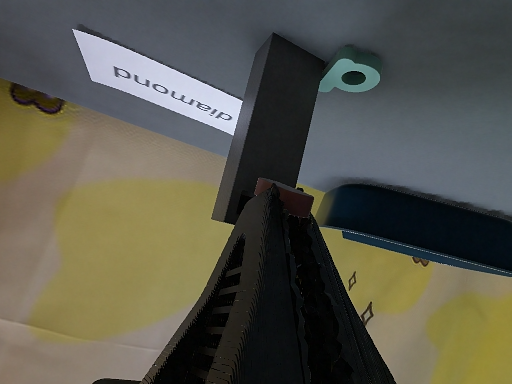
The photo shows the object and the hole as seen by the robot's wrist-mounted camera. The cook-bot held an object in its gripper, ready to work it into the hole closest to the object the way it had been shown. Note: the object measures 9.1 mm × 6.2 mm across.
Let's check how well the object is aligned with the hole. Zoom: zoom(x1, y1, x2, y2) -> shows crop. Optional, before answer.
zoom(190, 120, 340, 270)
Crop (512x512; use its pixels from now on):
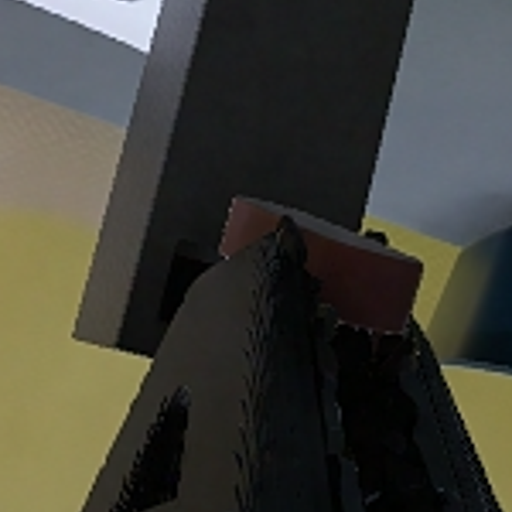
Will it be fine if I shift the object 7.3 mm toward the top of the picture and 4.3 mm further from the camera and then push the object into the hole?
No. That move goes the wrong way. Tilt the object's rear end 13° toward the top of the picture and 4° further from the camera, pivoting on its leading end. Roll it 4° clockwise, as seen from its rear end. Shift the object 7.3 mm toward the bottom of the picture and 4.3 mm further from the camera. Then push it straight in.
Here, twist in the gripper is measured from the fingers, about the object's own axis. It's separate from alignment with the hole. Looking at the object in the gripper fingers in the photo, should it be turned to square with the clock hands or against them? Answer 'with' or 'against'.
with
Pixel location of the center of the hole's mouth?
[215, 292]
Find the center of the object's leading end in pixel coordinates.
[253, 228]
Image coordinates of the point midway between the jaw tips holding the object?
[294, 269]
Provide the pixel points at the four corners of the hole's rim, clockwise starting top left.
[177, 237], [271, 266], [251, 345], [156, 319]
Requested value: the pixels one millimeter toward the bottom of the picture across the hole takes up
7.8
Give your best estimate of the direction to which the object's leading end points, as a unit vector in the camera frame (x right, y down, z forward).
[-0.33, -0.20, 0.92]
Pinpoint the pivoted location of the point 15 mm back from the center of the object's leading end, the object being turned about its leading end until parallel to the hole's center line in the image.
[323, 221]
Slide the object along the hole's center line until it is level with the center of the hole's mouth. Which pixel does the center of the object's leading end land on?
[183, 235]
